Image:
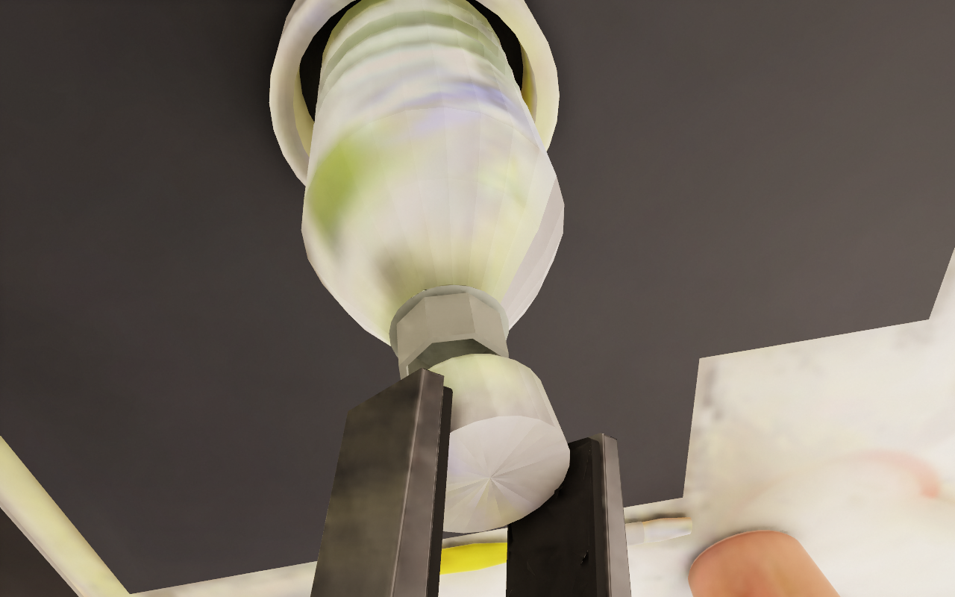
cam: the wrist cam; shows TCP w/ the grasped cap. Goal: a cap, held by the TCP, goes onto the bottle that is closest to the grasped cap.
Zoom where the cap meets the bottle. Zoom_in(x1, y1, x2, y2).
zoom_in(330, 240, 620, 530)
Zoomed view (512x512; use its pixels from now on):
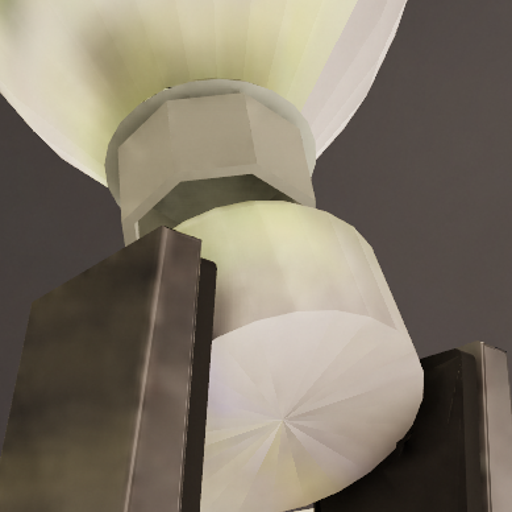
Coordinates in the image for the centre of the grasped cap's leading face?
(240, 298)
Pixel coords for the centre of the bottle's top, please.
(220, 240)
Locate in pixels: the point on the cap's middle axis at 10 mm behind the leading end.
(265, 369)
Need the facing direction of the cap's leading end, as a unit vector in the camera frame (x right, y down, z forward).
[-0.25, -0.57, 0.78]
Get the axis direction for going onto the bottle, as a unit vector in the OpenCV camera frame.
[-0.12, -0.62, 0.78]
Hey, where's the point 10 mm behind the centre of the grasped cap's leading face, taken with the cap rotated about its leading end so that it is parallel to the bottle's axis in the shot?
(251, 374)
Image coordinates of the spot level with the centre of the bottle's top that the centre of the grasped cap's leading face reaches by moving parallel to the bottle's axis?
(226, 204)
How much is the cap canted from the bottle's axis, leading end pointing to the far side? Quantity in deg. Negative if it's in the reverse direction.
1
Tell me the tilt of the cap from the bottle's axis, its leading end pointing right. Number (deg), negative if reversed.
-8
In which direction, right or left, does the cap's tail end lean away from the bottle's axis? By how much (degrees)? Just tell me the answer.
Right, 8°
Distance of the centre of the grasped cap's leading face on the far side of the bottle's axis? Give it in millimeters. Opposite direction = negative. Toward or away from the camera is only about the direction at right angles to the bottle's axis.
-5.3
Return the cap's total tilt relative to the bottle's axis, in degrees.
8°
